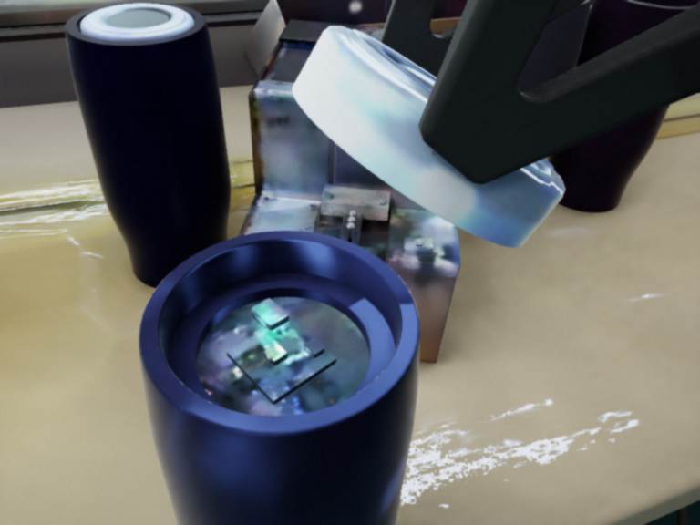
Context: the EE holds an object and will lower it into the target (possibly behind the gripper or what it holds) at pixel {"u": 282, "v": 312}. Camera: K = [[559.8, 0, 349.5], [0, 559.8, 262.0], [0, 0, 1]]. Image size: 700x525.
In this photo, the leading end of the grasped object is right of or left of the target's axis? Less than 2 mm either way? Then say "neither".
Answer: right

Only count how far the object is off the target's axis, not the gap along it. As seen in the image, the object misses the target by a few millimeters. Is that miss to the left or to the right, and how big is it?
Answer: To the right, 28.9 mm

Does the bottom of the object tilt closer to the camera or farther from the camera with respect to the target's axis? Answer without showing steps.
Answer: closer

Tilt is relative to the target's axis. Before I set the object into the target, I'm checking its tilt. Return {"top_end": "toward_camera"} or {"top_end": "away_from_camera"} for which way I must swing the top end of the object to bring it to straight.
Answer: {"top_end": "toward_camera"}

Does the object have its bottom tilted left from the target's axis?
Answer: yes

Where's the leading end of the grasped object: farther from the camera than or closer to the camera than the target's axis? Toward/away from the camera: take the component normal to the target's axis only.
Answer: farther

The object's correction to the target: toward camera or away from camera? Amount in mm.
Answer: Toward camera, 6.4 mm.

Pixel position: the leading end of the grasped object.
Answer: [411, 160]

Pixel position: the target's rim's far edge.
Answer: [294, 239]

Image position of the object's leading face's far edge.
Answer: [390, 121]

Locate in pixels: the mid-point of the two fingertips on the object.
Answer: [413, 113]

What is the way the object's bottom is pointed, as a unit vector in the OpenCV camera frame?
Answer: [-0.53, 0.76, 0.38]

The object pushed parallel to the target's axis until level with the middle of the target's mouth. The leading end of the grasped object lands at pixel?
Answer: [392, 301]
